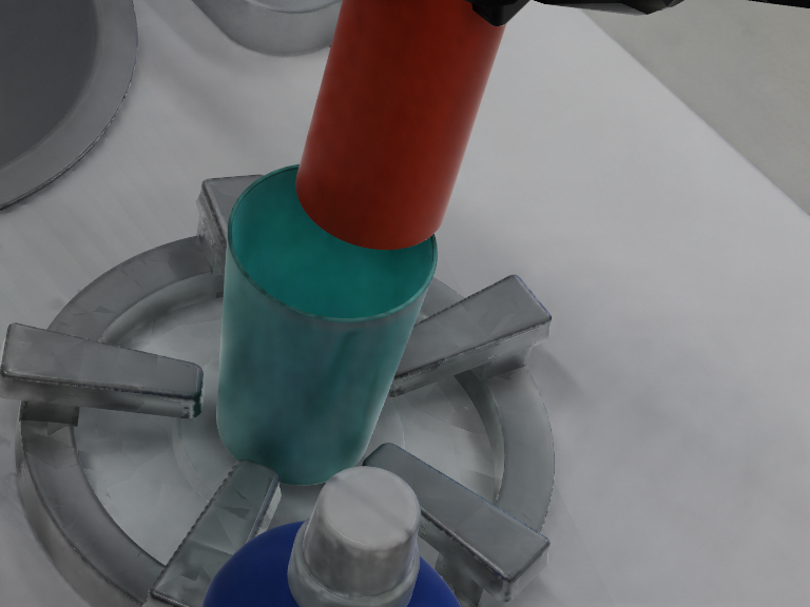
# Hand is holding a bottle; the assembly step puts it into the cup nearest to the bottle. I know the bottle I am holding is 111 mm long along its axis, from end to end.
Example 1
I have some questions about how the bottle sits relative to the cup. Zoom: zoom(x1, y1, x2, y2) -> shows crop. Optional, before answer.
zoom(90, 0, 580, 490)
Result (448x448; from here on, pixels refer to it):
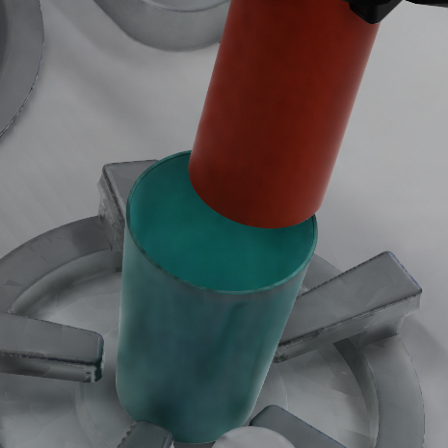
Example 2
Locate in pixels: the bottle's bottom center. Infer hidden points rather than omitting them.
(256, 179)
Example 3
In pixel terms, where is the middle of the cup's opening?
(222, 219)
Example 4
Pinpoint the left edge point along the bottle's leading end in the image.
(188, 161)
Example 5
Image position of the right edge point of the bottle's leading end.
(324, 196)
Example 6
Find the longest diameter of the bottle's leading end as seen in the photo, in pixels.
140
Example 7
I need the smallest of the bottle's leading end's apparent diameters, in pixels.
94
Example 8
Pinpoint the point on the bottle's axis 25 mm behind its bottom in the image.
(277, 104)
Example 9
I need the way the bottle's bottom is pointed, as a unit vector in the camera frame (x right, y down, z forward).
[-0.21, 0.69, 0.69]
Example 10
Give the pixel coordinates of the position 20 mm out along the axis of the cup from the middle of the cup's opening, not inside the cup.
(235, 163)
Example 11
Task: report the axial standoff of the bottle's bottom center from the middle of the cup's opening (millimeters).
5.1
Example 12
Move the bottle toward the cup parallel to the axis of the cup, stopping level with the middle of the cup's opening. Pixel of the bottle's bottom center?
(253, 193)
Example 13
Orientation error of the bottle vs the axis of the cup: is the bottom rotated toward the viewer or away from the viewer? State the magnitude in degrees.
4° toward
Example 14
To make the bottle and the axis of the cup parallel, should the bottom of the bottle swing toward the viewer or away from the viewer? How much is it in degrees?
4° away
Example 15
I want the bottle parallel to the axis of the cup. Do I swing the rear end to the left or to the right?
Left
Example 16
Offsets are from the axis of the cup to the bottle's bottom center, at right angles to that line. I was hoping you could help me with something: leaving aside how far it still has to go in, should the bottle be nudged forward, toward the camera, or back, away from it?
forward
